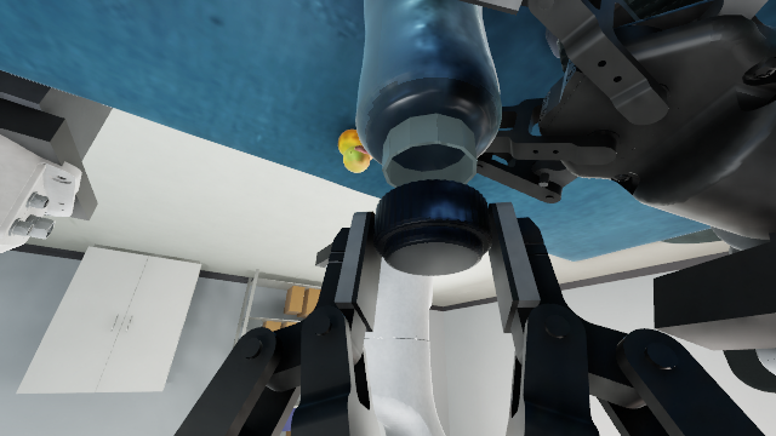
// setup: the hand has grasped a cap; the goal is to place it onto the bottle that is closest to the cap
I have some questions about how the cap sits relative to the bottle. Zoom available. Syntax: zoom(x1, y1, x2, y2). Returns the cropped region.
zoom(290, 70, 500, 280)
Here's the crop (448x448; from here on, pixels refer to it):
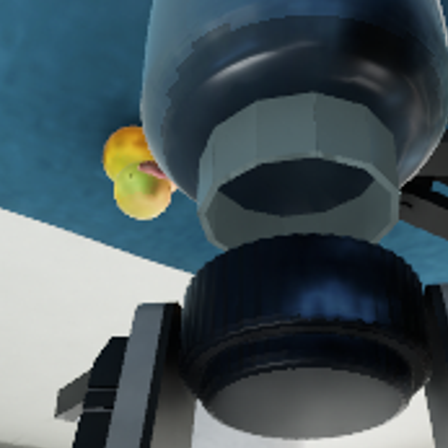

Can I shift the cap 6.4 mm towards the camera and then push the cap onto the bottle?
No. Tilt the cap's tail end 4.0° away from the camera, pivoting on its leading end. Then make that move, and slide it straight on.

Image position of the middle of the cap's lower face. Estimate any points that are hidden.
(300, 302)

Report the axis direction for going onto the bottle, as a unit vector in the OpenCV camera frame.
[0.03, -0.90, 0.44]

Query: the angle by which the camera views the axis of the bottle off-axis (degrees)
55.5°

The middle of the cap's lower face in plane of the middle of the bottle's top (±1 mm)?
No

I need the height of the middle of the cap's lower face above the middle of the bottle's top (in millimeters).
13.4 mm

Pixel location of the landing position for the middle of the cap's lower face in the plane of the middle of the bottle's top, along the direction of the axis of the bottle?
(297, 238)

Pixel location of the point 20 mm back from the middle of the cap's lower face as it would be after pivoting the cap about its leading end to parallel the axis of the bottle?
(304, 410)
